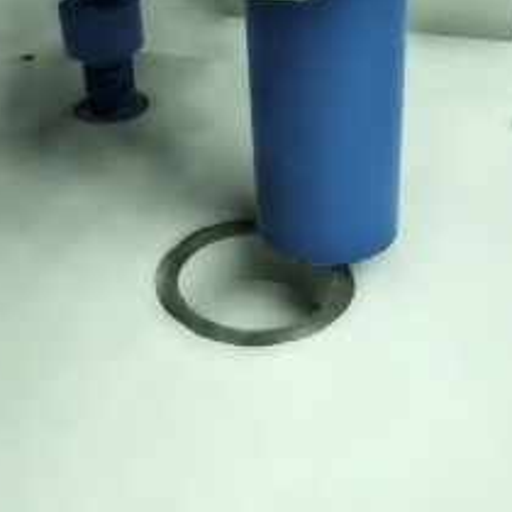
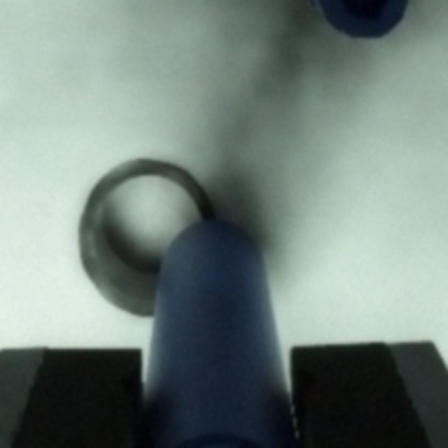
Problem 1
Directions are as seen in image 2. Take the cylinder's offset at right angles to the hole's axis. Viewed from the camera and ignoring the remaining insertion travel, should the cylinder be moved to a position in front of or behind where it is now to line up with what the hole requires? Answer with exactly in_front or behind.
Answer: in_front
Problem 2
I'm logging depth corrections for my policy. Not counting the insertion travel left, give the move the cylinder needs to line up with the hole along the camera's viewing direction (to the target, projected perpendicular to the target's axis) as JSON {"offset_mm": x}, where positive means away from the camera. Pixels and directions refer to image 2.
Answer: {"offset_mm": -3.4}
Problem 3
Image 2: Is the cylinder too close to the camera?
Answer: No.
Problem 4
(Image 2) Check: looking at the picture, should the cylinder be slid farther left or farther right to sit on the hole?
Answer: Farther left
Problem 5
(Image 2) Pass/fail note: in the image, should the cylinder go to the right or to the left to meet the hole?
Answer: To the left
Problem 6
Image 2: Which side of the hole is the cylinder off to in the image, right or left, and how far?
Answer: Right, 10.6 mm
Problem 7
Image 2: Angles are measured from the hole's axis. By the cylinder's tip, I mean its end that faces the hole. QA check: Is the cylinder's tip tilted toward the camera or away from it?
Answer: The tip is tilted 2.4° away from the camera.
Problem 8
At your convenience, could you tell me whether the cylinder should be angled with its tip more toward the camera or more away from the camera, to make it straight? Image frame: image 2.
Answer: Toward
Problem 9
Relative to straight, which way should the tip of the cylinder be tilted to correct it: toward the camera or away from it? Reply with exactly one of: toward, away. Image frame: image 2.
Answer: toward
